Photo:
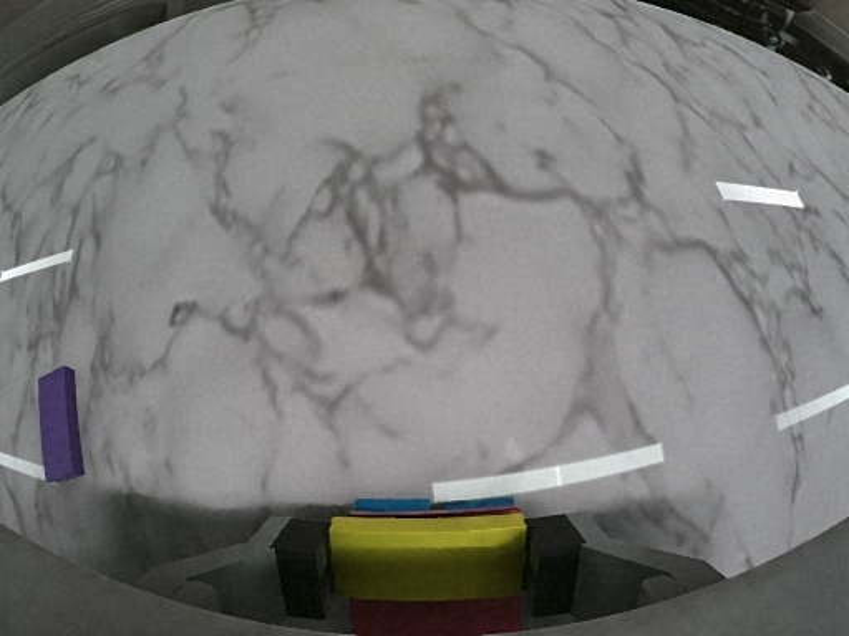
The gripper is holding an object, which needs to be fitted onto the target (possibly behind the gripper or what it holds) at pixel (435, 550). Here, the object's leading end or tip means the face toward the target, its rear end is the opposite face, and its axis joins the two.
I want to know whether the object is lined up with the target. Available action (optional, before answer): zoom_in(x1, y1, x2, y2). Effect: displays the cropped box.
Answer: zoom_in(280, 336, 580, 636)
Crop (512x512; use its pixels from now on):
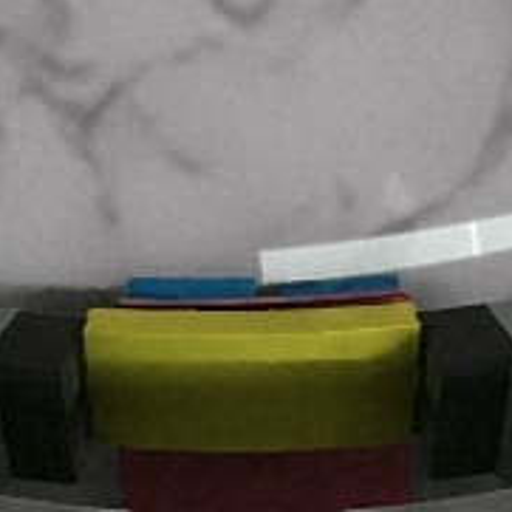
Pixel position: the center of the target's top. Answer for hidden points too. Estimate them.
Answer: [264, 366]
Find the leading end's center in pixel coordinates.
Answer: [252, 370]
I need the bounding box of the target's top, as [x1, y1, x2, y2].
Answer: [112, 290, 416, 428]
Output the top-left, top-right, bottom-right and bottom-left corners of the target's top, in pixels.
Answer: [112, 301], [411, 290], [416, 416], [116, 428]
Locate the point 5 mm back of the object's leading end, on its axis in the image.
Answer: [252, 389]
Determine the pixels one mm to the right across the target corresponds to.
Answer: 7.0
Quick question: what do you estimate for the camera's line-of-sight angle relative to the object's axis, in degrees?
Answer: 32 deg
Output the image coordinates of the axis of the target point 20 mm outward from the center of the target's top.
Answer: [267, 400]
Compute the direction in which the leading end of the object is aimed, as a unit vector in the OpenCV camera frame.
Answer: [0.01, 0.03, 1.00]
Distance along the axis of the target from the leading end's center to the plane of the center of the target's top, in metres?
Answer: Can't tell exactly from nearly end-on: roughly 0.0000 to 0.0080 m. A look from the side would help.
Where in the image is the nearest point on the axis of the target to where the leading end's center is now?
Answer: [265, 373]
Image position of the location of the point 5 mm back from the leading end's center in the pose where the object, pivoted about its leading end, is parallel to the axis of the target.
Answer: [252, 377]
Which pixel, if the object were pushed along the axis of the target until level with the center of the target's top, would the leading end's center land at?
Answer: [252, 363]
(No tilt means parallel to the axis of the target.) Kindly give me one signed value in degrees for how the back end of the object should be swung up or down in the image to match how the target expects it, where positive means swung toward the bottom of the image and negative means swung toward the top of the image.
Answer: -20°
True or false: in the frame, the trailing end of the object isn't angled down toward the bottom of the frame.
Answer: False
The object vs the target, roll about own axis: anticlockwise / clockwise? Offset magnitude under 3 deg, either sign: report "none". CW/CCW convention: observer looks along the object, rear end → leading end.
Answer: none
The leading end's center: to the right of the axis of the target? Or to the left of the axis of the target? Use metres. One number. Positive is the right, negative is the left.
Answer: -0.0017
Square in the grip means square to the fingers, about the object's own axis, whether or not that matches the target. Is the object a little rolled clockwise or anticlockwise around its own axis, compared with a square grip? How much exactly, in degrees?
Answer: 0 deg
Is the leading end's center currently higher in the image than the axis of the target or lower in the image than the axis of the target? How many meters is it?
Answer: higher, 0.0006 m
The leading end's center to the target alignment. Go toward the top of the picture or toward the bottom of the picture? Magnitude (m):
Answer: down, 0.0006 m
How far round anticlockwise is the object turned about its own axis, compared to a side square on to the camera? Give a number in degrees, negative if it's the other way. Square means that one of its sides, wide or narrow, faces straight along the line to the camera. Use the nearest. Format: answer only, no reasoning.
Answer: +1
